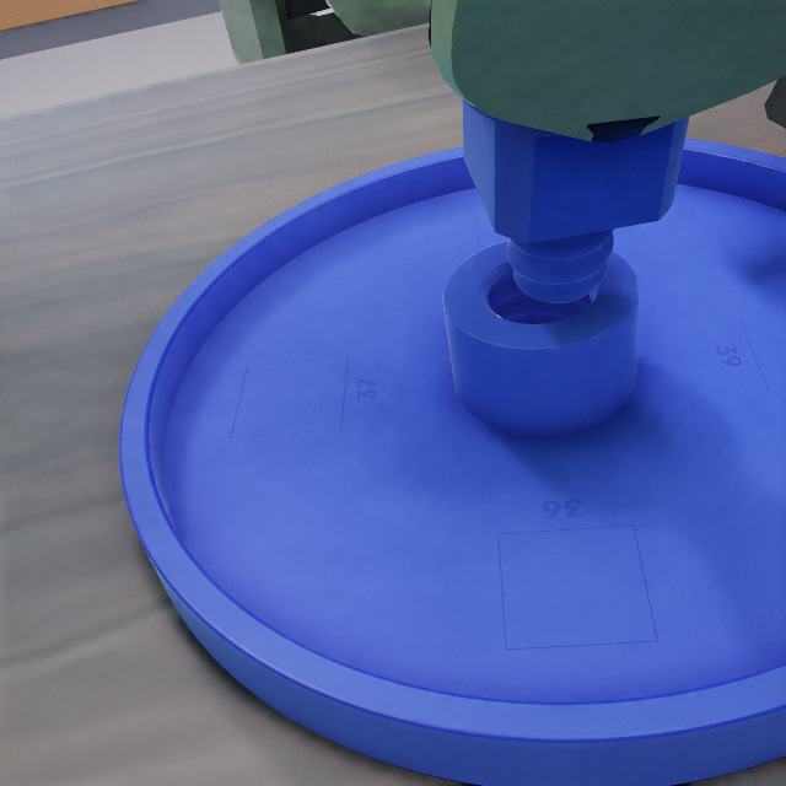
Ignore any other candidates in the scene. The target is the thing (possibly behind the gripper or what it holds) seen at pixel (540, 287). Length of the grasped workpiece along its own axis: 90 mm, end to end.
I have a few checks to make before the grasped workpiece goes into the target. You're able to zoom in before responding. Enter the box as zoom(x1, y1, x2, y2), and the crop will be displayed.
zoom(430, 120, 710, 400)
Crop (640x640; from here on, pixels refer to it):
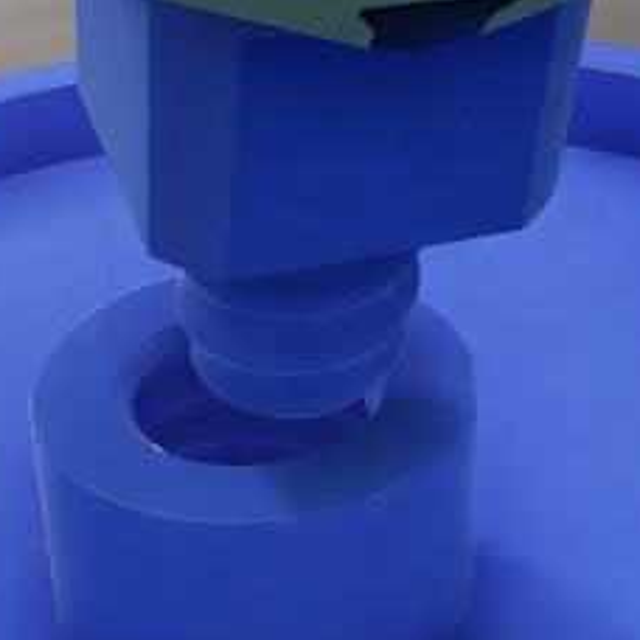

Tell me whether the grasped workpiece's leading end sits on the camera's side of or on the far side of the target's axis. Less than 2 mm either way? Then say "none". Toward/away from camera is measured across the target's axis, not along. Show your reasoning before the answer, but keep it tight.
Leading end at (285, 365), target at (252, 382)
Gap along the axis ≈ 3.8 mm
Pushed straight in, it lands at (287, 398)
Its miss has a component of 18.1 px towards the camera
Scale that way ≈ 6.04 px/mm
Offset = 18.1 / 6.04 = 3.0 mm
So: camera's side

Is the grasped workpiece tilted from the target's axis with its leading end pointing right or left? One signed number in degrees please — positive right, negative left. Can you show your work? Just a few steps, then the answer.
Leading end at (285, 365)
30 mm back along its center line: (306, 97)
If it were straight, that would be at (273, 81)
The difference has a component of 31.9 px right
At about 11.85 px/mm, that's 31.9 / 11.85 = 2.7 mm
Its tail end leans asin(2.7 / 30) = 5° that way, so its leading end points left
So: -5

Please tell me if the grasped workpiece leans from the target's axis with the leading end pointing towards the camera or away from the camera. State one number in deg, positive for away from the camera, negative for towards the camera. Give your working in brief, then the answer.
If it were straight, the grasped workpiece would be seen about 55° from end-on
It's seen about 49° from end-on
Its tail end leans 55 - 49 = 6° towards the camera, so its leading end points away from the camera
So: +6

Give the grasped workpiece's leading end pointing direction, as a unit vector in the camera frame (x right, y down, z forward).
[0.07, 0.68, 0.73]
